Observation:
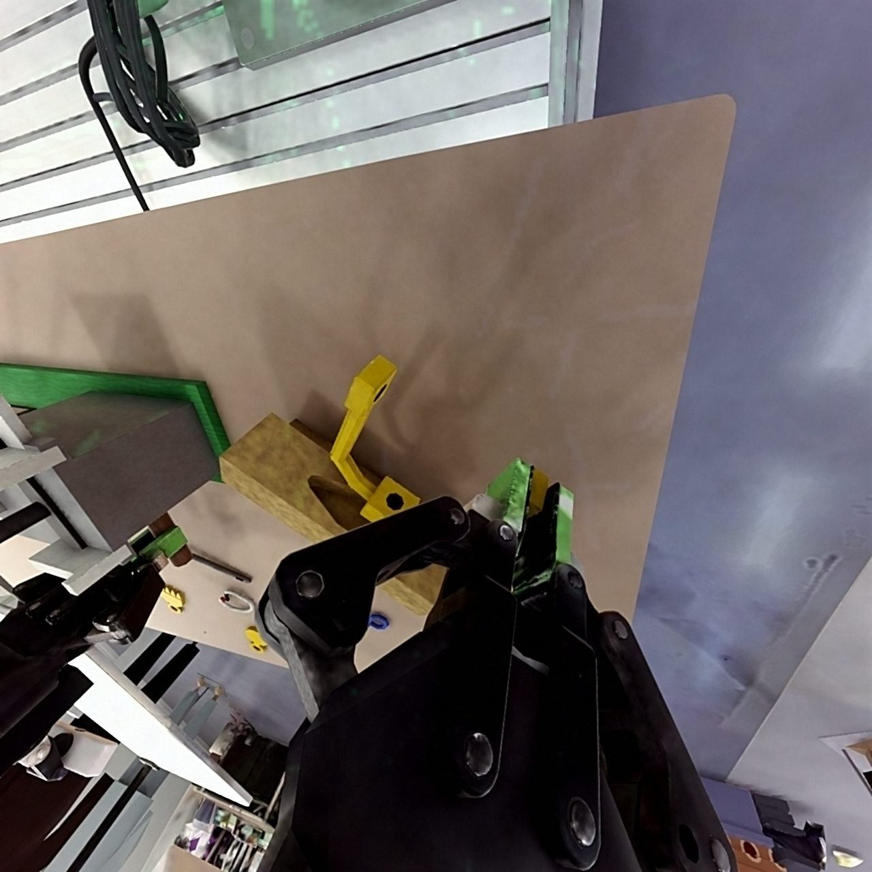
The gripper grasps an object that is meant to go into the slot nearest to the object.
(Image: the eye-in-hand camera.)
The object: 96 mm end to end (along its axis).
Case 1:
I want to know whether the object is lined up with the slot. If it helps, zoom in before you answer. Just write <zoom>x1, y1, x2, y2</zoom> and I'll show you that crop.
<zoom>260, 350, 530, 620</zoom>
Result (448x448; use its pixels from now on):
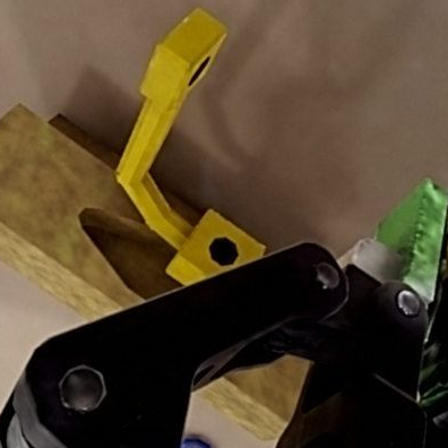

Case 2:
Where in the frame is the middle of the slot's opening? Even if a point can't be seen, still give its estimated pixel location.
x=176, y=278

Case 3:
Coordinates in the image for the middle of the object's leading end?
x=209, y=267

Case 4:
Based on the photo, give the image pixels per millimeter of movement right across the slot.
2.7

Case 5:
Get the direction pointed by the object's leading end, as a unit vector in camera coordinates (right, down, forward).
[-0.43, 0.51, 0.74]

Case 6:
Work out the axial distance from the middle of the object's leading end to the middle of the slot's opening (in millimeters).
3.3 mm

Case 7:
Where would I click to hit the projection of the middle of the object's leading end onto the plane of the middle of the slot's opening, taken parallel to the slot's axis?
x=206, y=269

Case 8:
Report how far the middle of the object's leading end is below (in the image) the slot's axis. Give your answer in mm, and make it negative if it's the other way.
-5.1

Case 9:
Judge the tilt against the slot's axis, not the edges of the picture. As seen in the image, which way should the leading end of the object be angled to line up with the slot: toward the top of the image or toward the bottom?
top
